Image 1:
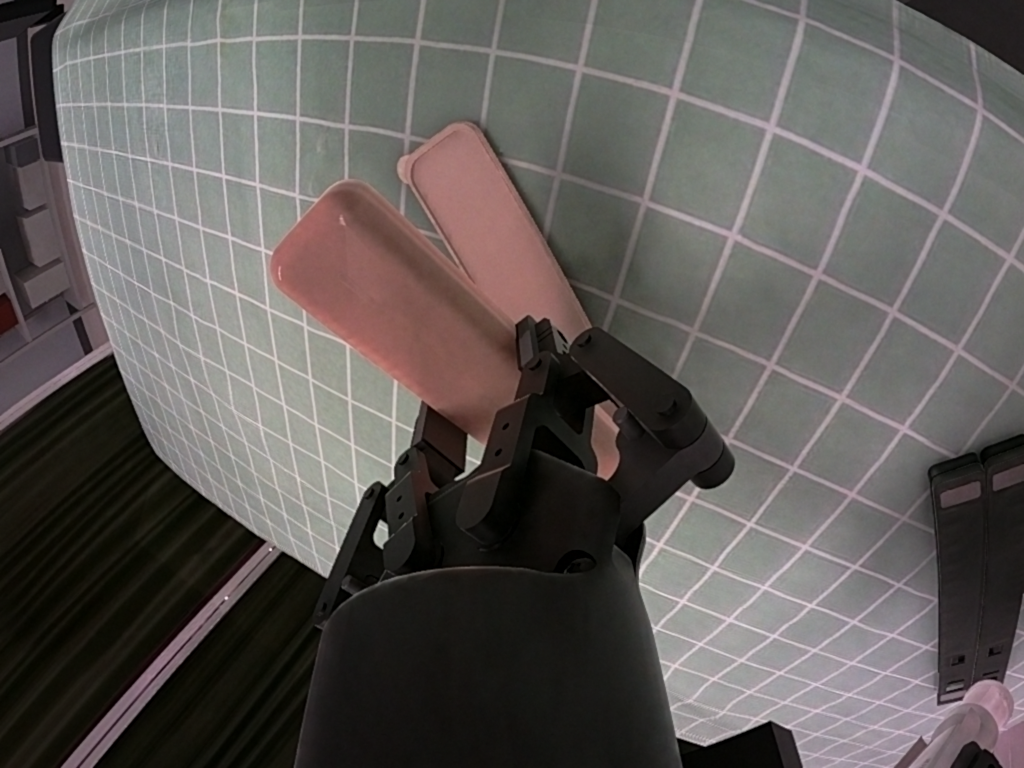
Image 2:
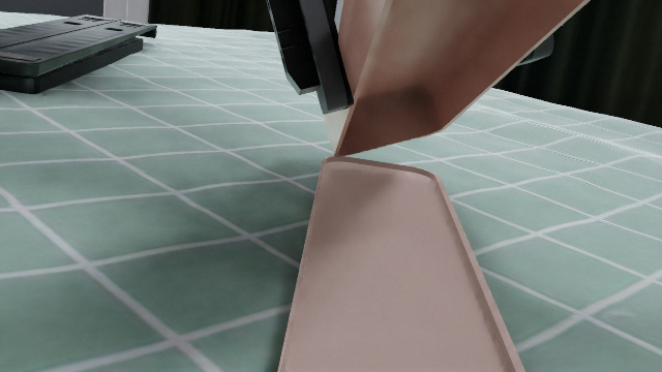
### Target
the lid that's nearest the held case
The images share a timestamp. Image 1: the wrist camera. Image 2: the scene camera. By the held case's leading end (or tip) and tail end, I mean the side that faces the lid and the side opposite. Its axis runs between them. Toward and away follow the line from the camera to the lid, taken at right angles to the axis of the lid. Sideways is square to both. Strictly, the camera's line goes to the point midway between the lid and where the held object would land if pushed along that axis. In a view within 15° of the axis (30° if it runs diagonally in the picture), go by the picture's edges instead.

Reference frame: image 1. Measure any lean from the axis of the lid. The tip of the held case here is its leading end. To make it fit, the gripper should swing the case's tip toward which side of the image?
Right

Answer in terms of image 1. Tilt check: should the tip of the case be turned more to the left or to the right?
right

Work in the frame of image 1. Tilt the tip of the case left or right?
Right

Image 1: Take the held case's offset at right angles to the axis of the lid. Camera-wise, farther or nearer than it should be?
Farther

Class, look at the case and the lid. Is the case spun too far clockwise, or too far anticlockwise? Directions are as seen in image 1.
anticlockwise

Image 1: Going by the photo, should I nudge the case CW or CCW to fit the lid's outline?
Nudge it 6° CW.

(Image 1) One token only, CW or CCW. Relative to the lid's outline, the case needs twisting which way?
CW
